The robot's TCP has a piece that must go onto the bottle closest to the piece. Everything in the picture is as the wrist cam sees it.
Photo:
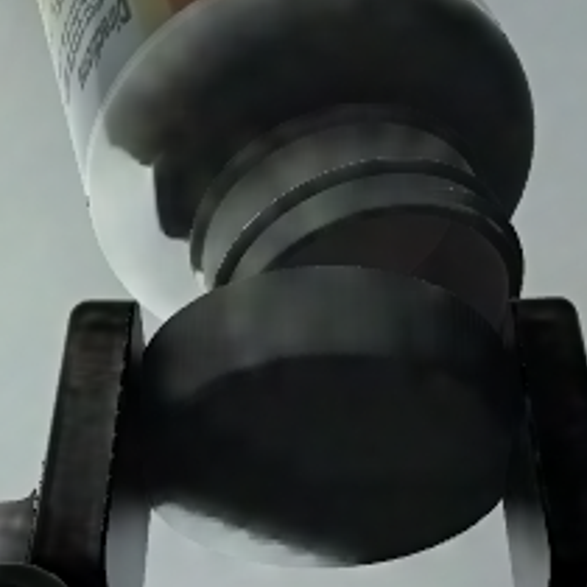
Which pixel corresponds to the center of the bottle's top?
[377, 324]
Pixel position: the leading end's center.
[323, 388]
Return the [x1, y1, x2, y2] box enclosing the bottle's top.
[227, 204, 524, 430]
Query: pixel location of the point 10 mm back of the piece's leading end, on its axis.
[326, 465]
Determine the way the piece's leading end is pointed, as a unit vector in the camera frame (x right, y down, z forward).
[-0.02, -0.80, 0.60]
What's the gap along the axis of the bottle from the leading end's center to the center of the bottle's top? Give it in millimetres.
9.8 mm
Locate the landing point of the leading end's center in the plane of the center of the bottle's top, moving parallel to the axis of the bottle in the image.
[301, 326]
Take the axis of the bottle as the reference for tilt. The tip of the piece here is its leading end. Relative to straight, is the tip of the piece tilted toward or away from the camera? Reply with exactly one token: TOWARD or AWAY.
TOWARD
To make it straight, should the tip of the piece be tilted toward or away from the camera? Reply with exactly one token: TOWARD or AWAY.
AWAY
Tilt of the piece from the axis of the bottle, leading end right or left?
Right
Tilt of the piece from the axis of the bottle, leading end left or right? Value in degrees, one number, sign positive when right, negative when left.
14
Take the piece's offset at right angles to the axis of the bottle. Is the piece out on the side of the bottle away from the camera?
No
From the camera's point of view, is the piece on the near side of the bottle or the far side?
The near side.
